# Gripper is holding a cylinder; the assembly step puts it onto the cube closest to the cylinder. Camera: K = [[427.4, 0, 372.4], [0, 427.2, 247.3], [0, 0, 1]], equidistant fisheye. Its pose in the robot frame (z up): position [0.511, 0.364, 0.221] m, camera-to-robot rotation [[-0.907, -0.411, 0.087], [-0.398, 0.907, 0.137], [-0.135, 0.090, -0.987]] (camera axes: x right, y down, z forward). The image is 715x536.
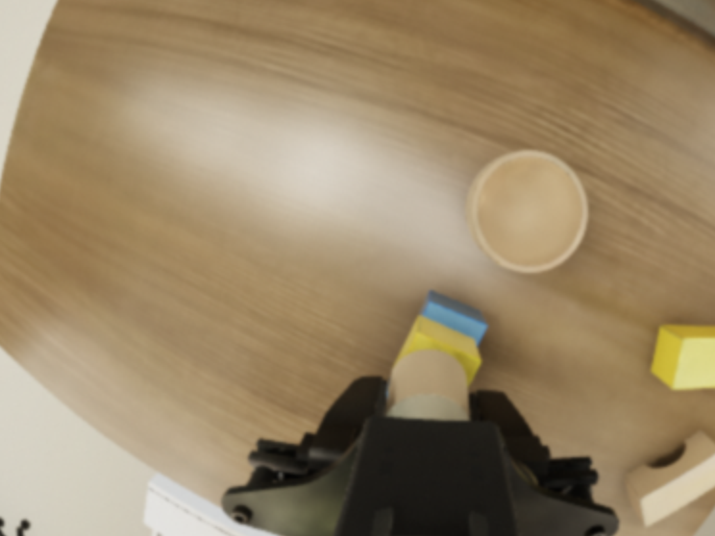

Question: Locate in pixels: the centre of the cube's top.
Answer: (434, 377)
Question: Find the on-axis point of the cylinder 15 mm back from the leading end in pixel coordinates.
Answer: (427, 403)
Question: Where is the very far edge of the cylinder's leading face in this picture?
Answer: (427, 410)
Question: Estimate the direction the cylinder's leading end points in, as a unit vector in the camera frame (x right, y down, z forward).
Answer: [0.13, -0.28, 0.95]
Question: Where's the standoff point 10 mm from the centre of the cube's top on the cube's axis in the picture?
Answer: (434, 387)
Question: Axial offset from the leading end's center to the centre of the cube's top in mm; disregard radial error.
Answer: 4 mm
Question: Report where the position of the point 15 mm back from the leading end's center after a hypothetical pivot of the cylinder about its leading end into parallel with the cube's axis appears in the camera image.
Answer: (427, 396)
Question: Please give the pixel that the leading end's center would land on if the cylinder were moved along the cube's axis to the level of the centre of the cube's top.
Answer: (428, 377)
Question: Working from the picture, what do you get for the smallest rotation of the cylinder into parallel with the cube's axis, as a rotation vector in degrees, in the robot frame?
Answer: [10, 4, 0]
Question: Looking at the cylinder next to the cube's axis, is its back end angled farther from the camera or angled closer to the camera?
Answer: Farther
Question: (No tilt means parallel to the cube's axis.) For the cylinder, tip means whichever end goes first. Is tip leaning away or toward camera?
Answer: toward
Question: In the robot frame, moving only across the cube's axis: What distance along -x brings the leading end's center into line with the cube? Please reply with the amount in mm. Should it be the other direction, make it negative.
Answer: 2
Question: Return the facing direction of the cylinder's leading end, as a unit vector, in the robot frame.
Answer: [0.07, -0.17, -0.98]
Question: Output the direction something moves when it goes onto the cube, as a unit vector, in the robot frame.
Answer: [0.00, 0.00, -1.00]
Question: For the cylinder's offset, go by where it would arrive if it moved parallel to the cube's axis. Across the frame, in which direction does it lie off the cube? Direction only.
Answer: left
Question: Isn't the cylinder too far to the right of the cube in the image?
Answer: No
